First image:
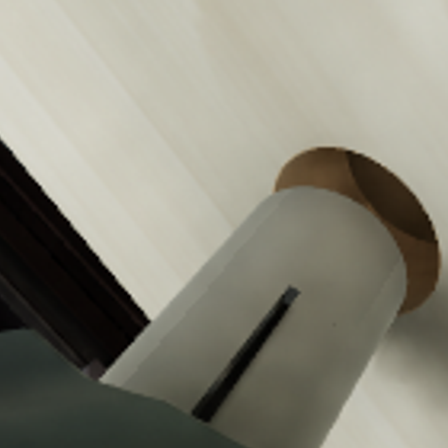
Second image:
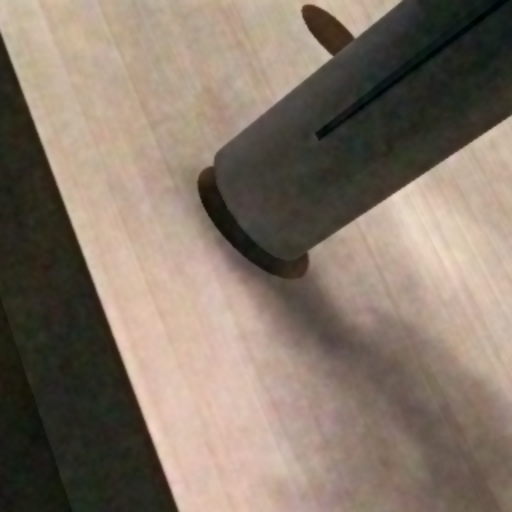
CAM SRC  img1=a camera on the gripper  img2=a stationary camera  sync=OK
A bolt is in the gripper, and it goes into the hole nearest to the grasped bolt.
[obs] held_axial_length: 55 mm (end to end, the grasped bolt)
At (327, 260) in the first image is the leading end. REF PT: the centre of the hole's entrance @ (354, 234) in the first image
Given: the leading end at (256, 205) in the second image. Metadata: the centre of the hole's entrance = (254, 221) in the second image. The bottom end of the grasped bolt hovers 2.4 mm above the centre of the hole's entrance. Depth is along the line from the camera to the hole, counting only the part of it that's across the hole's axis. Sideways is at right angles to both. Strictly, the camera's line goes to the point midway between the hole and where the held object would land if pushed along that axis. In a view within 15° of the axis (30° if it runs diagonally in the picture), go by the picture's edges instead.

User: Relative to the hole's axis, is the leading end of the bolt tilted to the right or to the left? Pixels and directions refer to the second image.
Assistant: Left
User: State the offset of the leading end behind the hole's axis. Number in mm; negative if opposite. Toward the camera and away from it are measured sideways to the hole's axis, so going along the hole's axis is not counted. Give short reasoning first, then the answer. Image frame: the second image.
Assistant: The second image: leading end at (256, 205), hole at (254, 221)
The first image: leading end at (327, 260), hole at (354, 234)
Let g be the gap along the axis, d the offset away from the second image's camera, and s the offset to the right in the second image
s ≈ -1.1 mm
In the second image it looks 1.4 mm out along the axis: 0.9 g + 0.43 d = 1.4
In the first image it looks 3.1 mm out along the axis: 0.71 g - 0.61 d - 0.35 s = 3.1
Solving: g = 2.4 mm, d = -1.7 mm
Final answer: -1.7
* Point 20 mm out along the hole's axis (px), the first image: (215, 373)
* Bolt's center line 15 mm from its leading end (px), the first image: (248, 369)
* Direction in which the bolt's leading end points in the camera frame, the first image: [0.32, -0.61, 0.72]
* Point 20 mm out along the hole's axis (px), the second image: (378, 97)
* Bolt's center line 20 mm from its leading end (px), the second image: (401, 98)
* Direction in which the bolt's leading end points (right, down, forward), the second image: [-0.73, 0.48, 0.49]
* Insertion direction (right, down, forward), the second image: [-0.63, 0.57, 0.53]
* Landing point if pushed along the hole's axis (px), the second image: (242, 219)
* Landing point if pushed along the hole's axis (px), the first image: (341, 246)
